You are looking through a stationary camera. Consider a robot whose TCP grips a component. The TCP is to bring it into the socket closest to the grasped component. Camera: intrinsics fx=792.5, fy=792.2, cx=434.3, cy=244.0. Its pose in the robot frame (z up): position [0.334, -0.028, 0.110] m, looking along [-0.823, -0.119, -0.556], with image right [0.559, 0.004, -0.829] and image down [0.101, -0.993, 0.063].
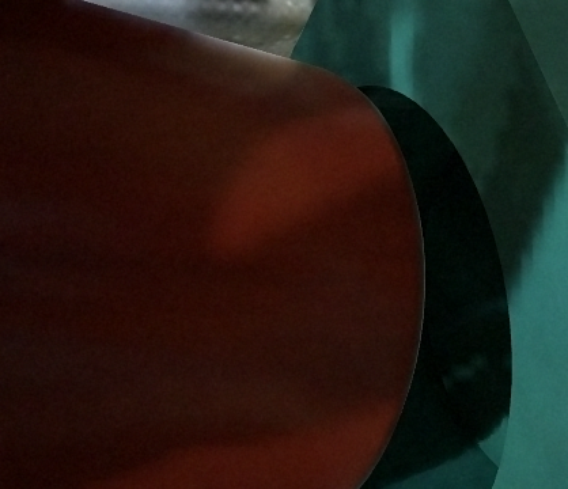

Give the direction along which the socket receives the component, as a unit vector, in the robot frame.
[0.00, 0.00, -1.00]
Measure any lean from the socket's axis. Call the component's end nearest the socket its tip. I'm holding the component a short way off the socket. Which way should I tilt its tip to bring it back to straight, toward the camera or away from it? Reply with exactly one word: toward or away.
toward
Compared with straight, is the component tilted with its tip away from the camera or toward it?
It's tilted with its tip away from the camera.
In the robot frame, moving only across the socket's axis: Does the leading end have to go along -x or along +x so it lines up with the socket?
+x
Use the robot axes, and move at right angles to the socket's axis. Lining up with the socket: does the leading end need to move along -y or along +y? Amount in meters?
0.003 m -y
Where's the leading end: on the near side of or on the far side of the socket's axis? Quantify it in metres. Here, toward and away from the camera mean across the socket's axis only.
0.009 m to the far side
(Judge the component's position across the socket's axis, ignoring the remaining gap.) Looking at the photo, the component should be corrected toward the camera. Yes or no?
Yes
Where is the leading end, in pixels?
(292, 294)
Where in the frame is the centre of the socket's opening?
(364, 319)
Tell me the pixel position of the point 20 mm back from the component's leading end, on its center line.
(173, 287)
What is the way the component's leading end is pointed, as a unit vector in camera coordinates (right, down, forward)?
[0.74, 0.09, 0.66]
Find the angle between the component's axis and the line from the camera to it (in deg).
58.4
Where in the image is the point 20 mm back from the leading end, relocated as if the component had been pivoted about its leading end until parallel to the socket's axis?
(166, 307)
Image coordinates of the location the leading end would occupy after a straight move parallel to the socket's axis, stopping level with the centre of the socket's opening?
(336, 289)
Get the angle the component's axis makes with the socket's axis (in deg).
11.7
